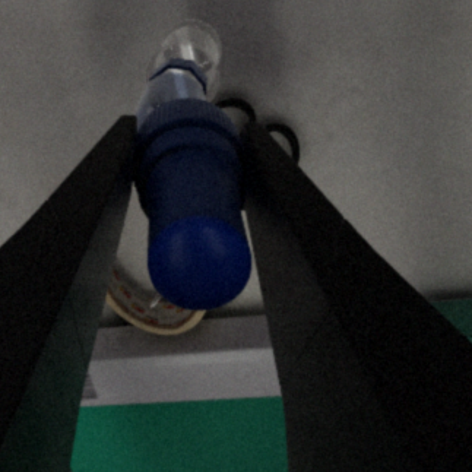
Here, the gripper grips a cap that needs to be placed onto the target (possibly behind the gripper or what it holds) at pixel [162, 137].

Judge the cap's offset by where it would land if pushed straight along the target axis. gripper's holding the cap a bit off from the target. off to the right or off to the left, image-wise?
to the right
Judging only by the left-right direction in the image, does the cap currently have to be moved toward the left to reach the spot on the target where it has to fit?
Yes
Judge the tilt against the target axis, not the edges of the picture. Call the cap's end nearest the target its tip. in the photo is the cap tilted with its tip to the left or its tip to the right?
left
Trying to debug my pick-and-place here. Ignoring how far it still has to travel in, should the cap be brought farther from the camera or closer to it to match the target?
Farther
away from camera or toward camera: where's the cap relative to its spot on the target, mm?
toward camera, 2.5 mm
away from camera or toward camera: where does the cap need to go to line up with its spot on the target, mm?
away from camera, 2.5 mm
